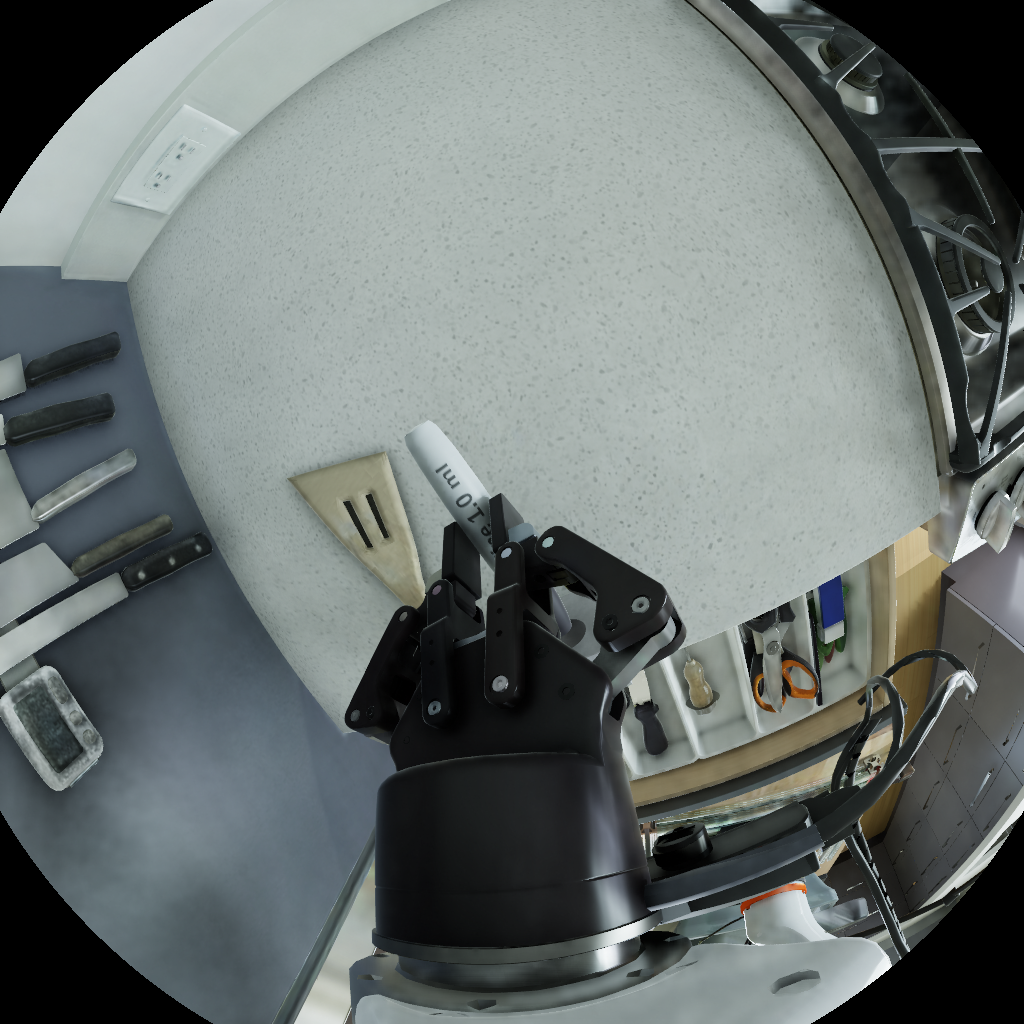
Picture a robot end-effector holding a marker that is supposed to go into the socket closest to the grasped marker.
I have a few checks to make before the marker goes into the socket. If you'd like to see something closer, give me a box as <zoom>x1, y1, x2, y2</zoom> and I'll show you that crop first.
<zoom>520, 600, 620, 700</zoom>
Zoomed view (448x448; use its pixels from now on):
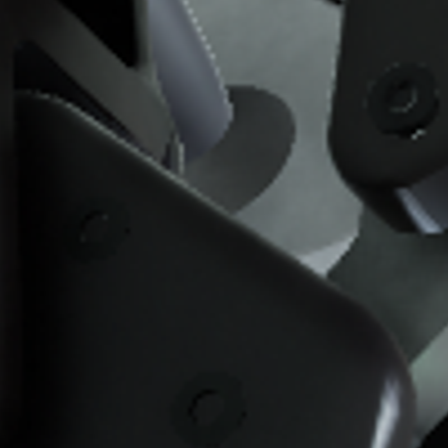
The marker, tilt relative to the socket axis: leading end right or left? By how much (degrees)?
Right, 2 degrees
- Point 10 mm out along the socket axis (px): (171, 113)
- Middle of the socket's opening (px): (202, 158)
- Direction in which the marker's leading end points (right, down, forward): [0.54, 0.78, 0.31]
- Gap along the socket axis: 9.2 mm
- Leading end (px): (186, 134)
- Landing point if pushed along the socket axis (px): (215, 175)
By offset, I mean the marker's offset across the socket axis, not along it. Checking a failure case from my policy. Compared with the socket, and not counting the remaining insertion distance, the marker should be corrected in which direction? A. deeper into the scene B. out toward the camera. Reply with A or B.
A
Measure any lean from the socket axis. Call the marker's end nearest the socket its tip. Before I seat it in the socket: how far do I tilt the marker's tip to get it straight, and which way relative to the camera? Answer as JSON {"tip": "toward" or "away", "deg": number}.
{"tip": "away", "deg": 7}
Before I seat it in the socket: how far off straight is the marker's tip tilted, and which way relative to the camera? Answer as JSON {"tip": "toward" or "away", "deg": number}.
{"tip": "toward", "deg": 7}
